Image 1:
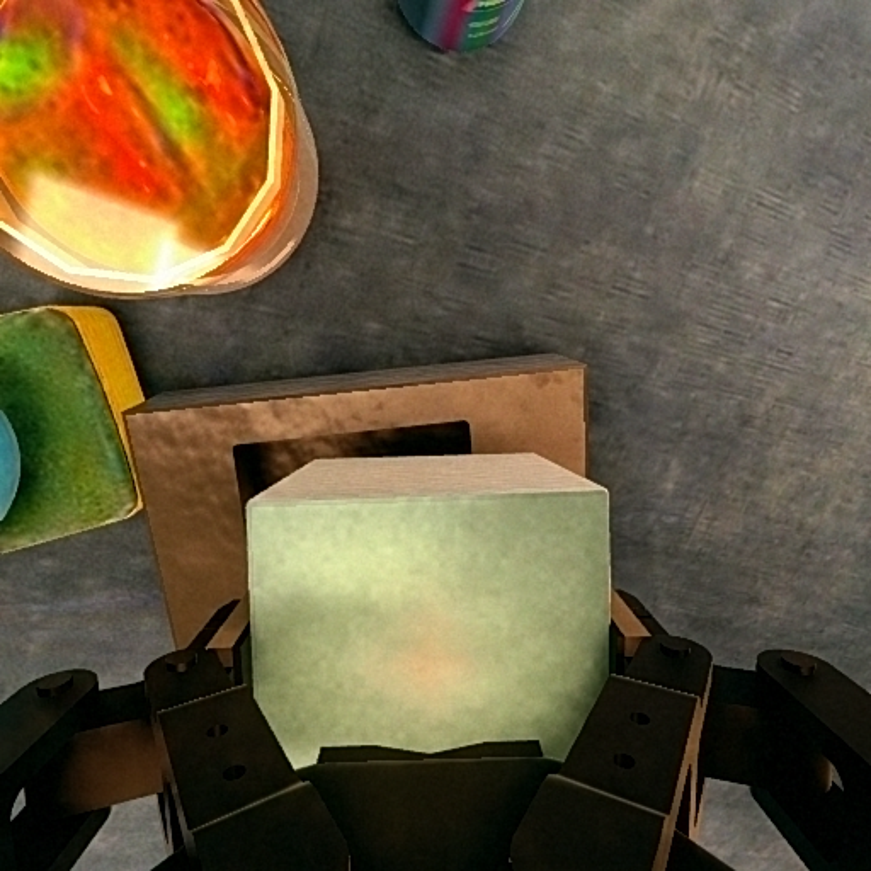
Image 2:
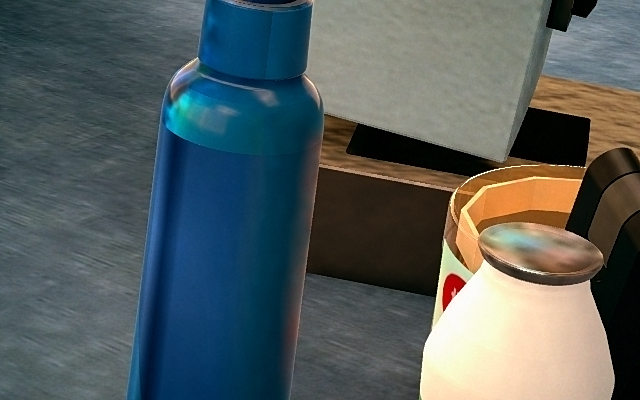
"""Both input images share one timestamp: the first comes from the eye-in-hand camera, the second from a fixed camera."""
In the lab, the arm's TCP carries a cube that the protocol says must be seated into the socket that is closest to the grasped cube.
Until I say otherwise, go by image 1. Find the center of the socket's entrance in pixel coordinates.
(365, 543)

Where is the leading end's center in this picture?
(426, 568)

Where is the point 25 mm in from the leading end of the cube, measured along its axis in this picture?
(427, 593)

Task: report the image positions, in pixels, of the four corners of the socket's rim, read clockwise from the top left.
(228, 445), (469, 419), (485, 629), (268, 659)

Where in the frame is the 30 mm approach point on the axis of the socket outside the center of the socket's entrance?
(362, 588)

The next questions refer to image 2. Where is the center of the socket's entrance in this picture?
(473, 135)

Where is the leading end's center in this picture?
(425, 84)

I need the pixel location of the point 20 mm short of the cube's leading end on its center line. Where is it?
(435, 33)

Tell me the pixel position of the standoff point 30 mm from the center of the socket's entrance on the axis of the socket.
(488, 50)

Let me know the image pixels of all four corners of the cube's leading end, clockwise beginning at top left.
(351, 10), (545, 63), (507, 166), (295, 107)

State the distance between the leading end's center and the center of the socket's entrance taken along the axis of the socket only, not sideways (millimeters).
13

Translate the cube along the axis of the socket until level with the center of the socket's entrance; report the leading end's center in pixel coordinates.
(419, 119)

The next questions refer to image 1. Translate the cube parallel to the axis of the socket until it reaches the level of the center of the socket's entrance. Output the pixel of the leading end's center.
(423, 550)

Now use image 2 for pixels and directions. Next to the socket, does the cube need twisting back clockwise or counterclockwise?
counterclockwise

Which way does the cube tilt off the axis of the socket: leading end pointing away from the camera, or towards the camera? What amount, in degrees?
11.6° away

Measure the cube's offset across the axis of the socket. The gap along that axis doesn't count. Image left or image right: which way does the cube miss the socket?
Image left

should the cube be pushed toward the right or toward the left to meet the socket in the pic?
toward the right

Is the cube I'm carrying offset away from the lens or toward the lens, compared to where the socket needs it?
It's offset away from the lens.

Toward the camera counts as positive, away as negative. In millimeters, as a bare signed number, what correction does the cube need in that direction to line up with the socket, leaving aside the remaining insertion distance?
6

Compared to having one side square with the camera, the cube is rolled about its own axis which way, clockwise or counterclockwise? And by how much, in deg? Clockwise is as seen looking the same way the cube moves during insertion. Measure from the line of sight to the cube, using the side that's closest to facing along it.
6.8° clockwise

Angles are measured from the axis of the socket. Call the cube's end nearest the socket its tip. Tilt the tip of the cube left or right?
Right

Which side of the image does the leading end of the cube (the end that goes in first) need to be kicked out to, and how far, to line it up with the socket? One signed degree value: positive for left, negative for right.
-2.7°
